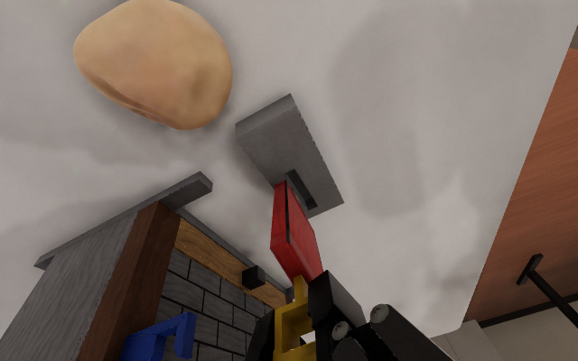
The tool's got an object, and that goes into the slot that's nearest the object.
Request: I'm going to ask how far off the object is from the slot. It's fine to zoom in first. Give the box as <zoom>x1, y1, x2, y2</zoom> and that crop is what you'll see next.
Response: <zoom>150, 31, 480, 361</zoom>
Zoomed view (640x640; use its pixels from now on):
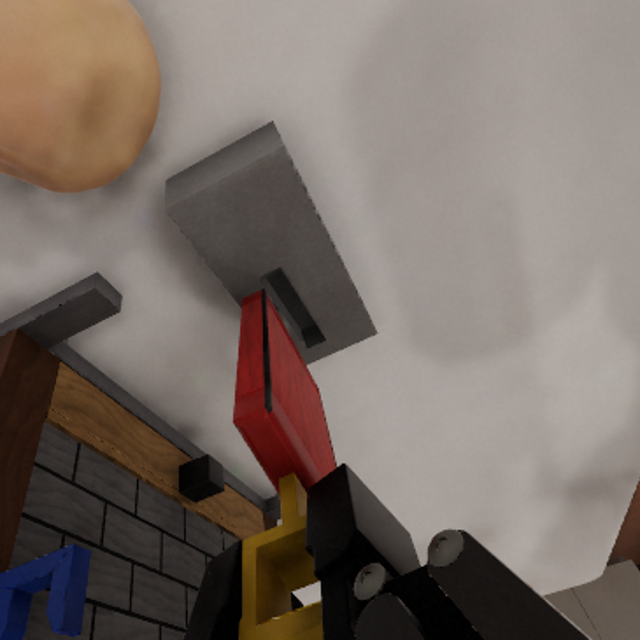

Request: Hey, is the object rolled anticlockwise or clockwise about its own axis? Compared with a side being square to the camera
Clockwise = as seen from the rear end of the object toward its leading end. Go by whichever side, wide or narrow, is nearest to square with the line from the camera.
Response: Anticlockwise

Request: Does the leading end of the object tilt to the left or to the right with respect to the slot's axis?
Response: Right

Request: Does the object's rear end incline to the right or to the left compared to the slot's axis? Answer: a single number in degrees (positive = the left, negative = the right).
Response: +3

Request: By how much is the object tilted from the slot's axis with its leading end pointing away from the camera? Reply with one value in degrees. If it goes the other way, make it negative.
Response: +22

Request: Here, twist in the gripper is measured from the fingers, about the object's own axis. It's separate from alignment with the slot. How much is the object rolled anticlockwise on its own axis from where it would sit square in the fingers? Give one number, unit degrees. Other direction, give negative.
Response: -15

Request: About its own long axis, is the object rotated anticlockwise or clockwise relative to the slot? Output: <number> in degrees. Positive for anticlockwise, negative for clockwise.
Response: -1

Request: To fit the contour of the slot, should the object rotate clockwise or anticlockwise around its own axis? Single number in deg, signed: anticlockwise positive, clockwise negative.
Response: +1
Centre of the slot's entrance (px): (294, 311)
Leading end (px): (281, 344)
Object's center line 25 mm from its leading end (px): (286, 383)
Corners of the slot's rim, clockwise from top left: (257, 278), (280, 266), (326, 340), (306, 349)
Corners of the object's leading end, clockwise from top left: (242, 297), (264, 287), (318, 387), (298, 397)
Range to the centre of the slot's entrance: 16.9 cm
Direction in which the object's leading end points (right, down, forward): [-0.03, -0.34, 0.94]
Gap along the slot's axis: 14.8 mm
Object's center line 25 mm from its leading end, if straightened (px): (296, 405)
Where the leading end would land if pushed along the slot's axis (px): (274, 314)
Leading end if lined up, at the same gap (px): (303, 341)
